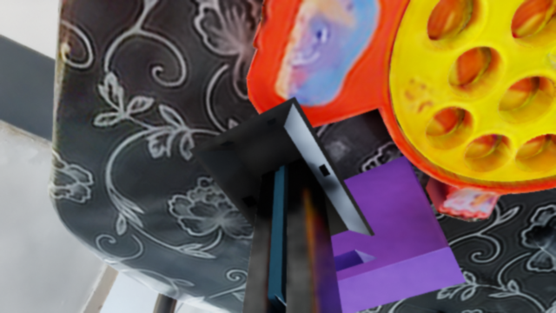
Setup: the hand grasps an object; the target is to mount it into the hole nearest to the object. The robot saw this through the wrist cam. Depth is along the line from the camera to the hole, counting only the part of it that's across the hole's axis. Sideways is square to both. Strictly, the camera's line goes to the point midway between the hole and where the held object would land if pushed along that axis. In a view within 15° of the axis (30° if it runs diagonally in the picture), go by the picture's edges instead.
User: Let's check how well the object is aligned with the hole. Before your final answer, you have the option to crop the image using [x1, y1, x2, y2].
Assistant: [170, 53, 430, 313]
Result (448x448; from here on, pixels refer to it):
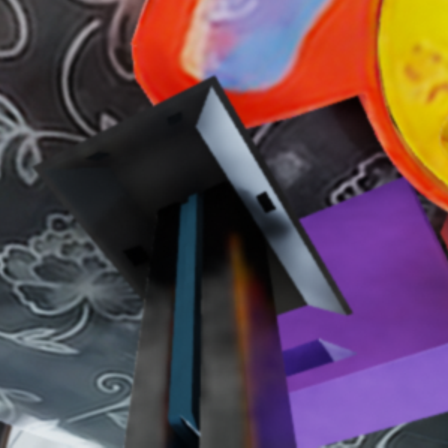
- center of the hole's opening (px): [285, 363]
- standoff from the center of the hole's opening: 0.0256 m
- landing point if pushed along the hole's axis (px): [313, 385]

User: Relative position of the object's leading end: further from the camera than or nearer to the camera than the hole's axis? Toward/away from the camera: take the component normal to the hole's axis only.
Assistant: nearer

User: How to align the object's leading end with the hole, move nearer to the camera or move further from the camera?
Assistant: further
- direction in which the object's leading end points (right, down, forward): [0.50, 0.73, 0.46]
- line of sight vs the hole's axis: 42°
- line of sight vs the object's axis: 46°

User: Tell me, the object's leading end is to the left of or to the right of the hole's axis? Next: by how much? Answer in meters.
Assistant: 0.0025 m right

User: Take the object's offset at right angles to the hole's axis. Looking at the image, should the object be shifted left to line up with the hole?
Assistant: Yes
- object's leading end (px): [270, 327]
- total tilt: 2°
